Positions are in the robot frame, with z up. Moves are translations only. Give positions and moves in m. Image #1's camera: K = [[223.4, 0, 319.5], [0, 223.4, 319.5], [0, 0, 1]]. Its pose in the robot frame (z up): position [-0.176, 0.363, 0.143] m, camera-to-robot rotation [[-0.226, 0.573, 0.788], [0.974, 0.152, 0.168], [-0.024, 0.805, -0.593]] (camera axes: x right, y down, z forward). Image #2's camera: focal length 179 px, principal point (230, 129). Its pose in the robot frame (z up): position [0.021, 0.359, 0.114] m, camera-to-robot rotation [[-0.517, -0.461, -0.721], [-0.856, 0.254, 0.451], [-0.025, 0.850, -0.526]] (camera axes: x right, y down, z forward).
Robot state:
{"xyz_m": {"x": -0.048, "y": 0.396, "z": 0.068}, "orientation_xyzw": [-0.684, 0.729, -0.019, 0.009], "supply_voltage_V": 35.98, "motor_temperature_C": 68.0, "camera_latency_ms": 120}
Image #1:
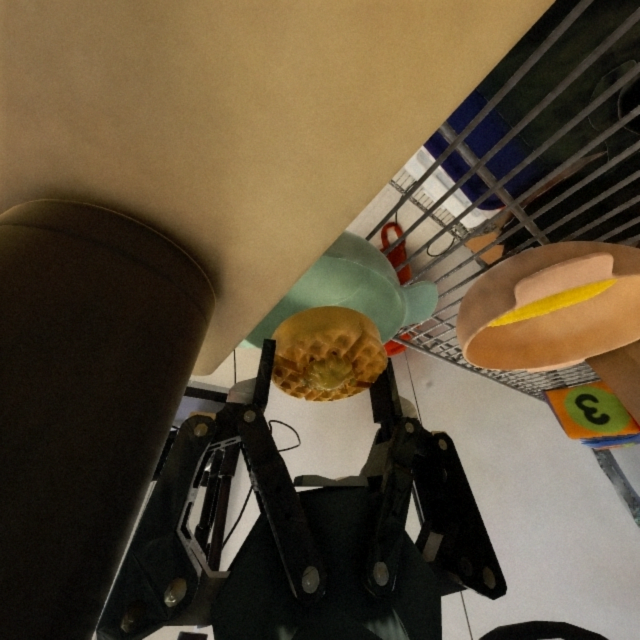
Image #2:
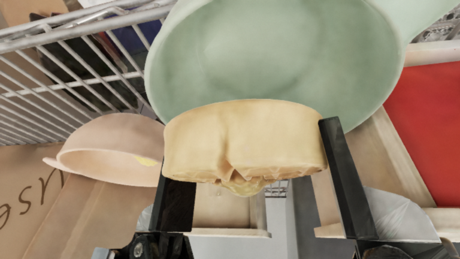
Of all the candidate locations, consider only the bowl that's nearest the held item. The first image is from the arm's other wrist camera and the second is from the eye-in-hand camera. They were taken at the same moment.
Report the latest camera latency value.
120 ms
